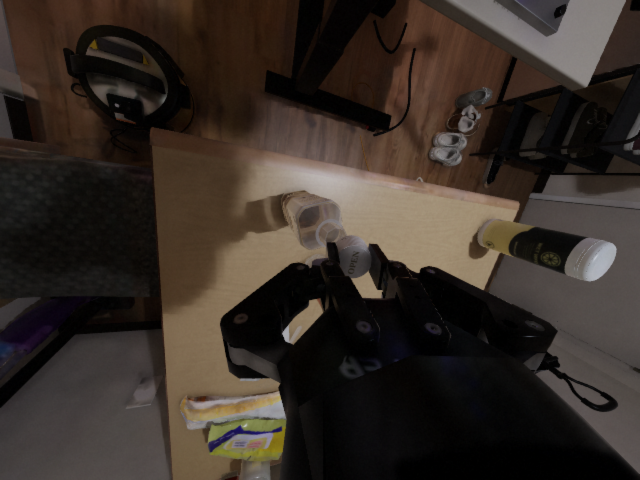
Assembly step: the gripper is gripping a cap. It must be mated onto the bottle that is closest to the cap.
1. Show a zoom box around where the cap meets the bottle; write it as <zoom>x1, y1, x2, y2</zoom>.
<zoom>300, 190, 400, 290</zoom>
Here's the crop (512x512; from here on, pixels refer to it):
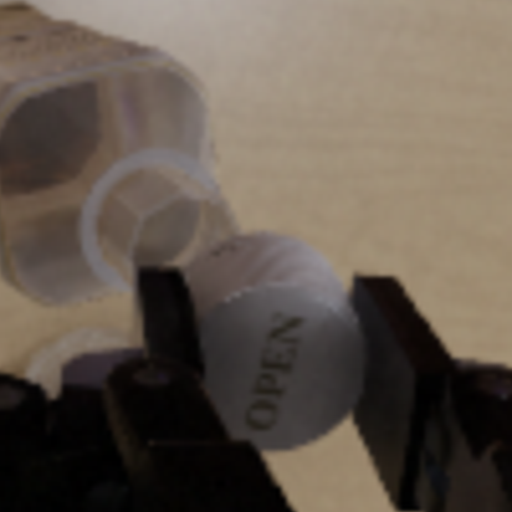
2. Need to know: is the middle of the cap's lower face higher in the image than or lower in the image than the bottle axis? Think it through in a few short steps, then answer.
Leading end at (255, 316), bottle at (186, 251)
Gap along the axis ≈ 29.4 mm
Pushed straight on, it lands at (192, 263)
Its miss has a component of 12.6 px down in the image
Scale that way ≈ 4.77 px/mm
Offset = 12.6 / 4.77 = 2.6 mm
Answer: lower
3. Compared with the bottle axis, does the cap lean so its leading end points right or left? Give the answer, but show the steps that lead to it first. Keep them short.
Leading end at (255, 316)
20 mm back along its center line: (273, 368)
If it were straight, that would be at (310, 362)
The difference has a component of 33.9 px left
At about 5.87 px/mm, that's 33.9 / 5.87 = 5.8 mm
Its tail end leans asin(5.8 / 20) = 17° that way, so its leading end points right
Answer: right
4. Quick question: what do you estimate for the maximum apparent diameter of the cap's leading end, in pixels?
181
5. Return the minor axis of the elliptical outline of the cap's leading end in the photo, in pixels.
161
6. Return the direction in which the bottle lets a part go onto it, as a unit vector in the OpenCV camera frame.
[-0.29, -0.31, 0.91]
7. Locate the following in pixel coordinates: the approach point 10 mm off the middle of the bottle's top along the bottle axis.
(205, 267)
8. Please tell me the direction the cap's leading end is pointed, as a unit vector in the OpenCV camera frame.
[0.00, -0.35, 0.94]
